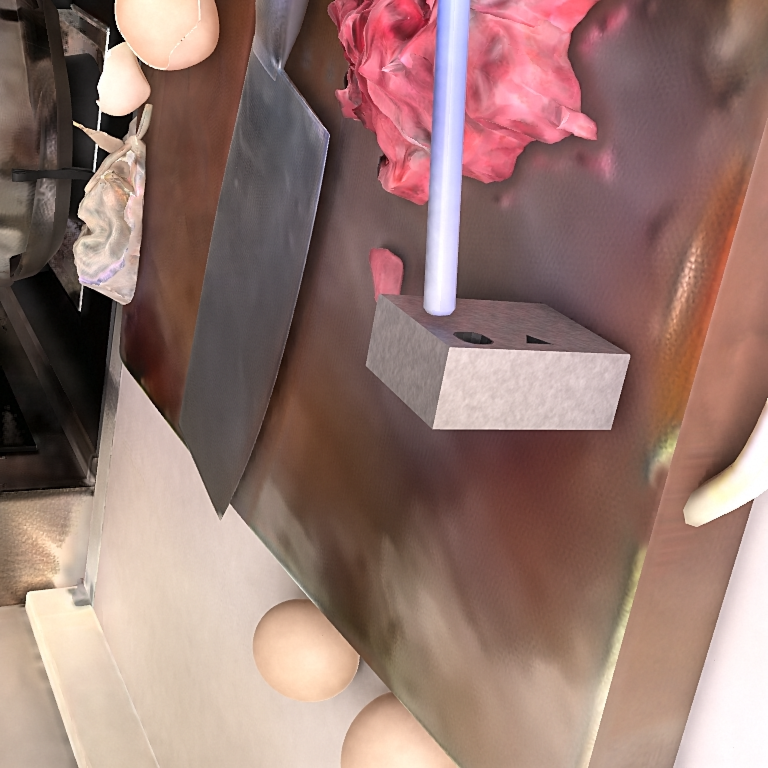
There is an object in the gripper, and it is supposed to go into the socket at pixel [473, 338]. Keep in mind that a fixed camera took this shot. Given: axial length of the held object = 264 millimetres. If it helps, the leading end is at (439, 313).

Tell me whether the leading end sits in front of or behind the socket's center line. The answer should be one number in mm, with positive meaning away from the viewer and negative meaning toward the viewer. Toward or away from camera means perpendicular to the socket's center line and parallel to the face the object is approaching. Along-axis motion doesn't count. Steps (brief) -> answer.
Leading end at (439, 313), socket at (473, 338)
Gap along the axis ≈ 3.0 mm
Pushed straight in, it lands at (436, 325)
Its miss has a component of 5.2 px away from the viewer
Scale that way ≈ 1.14 px/mm
Offset = 5.2 / 1.14 = 4.6 mm
Answer: 4.6
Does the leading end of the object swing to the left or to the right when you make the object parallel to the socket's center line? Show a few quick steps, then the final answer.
Leading end at (439, 313)
50 mm back along its center line: (449, 95)
If it were straight, that would be at (481, 99)
The difference has a component of 33.1 px to the left
At about 4.46 px/mm, that's 33.1 / 4.46 = 7.4 mm
Its back end leans asin(7.4 / 50) = 9° that way, so its leading end points to the right
Answer: Left
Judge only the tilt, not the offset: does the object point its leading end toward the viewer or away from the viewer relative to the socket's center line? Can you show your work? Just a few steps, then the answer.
If it were straight, the object would be seen about 75° from end-on
It's seen about 79° from end-on
Its back end leans 79 - 75 = 4° away from the viewer, so its leading end points toward the viewer
Answer: Toward
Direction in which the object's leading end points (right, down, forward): [-0.03, 0.97, 0.26]
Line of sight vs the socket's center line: 74°
